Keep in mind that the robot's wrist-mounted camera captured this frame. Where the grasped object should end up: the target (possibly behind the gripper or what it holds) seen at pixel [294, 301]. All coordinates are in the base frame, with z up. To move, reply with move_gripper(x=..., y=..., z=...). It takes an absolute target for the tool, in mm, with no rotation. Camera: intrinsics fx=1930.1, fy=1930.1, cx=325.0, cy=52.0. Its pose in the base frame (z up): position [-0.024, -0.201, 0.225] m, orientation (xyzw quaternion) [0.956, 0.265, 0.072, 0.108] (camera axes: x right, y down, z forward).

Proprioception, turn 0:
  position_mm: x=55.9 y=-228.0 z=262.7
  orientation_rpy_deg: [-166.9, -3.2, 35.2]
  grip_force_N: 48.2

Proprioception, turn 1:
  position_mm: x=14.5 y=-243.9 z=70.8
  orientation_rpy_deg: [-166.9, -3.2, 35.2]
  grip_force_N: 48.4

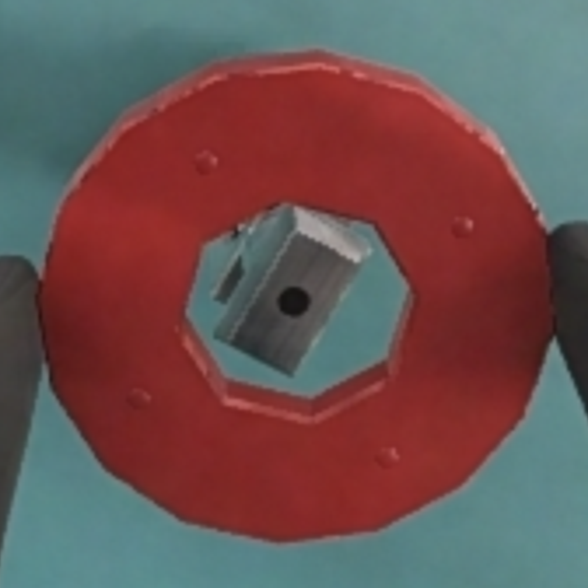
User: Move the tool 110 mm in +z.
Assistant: move_gripper(x=14.5, y=-243.9, z=180.8)
